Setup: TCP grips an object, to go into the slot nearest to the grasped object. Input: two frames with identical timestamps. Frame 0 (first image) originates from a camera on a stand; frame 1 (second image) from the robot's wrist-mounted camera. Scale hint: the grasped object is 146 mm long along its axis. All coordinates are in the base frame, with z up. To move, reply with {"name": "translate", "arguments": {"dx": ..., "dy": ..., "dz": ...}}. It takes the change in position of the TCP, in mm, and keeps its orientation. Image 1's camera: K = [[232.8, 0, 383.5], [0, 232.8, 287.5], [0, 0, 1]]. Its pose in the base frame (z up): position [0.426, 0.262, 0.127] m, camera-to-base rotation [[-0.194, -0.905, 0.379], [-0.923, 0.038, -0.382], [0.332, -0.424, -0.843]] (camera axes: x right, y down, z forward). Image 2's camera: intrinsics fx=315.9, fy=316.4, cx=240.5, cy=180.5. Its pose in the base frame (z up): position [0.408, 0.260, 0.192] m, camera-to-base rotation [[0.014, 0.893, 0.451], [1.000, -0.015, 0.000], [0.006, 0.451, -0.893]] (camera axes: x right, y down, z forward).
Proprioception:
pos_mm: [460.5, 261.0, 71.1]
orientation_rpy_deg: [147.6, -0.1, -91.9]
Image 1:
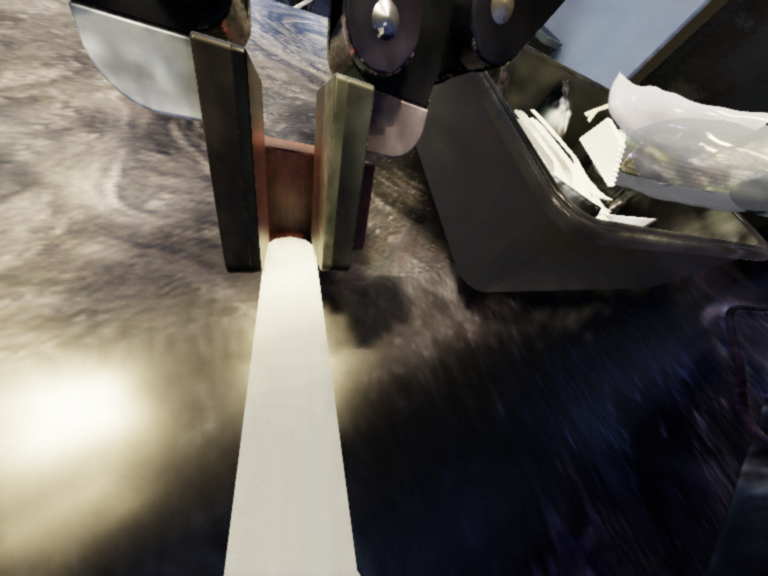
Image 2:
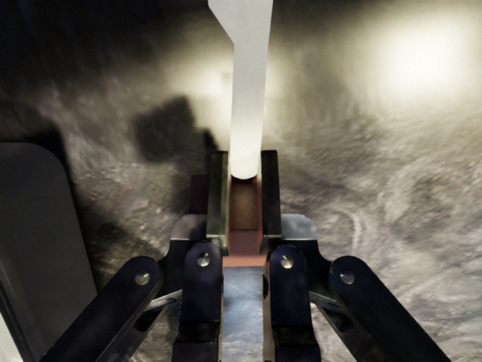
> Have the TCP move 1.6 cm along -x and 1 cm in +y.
{"name": "translate", "arguments": {"dx": -16.0, "dy": 10.0, "dz": 0.0}}
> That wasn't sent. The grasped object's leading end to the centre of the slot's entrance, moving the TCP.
{"name": "translate", "arguments": {"dx": 3.8, "dy": 2.0, "dz": -3.2}}
